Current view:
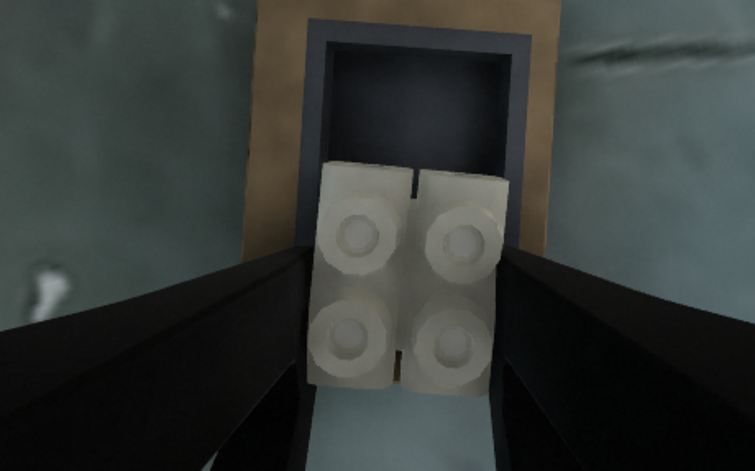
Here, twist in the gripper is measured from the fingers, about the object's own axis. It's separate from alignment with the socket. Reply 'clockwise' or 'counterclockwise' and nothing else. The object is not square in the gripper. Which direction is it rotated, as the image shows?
clockwise
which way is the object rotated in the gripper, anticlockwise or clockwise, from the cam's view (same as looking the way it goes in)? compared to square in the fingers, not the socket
clockwise
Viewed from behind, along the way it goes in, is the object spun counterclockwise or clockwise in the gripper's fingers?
clockwise
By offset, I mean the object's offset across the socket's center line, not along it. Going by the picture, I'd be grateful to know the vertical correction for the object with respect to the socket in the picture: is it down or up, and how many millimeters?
Up, 13.8 mm
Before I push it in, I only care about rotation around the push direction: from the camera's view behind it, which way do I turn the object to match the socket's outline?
Counterclockwise
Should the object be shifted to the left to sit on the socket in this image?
No
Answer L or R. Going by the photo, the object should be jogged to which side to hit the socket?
R
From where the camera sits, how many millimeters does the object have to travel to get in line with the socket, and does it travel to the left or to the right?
0.8 mm, to the right
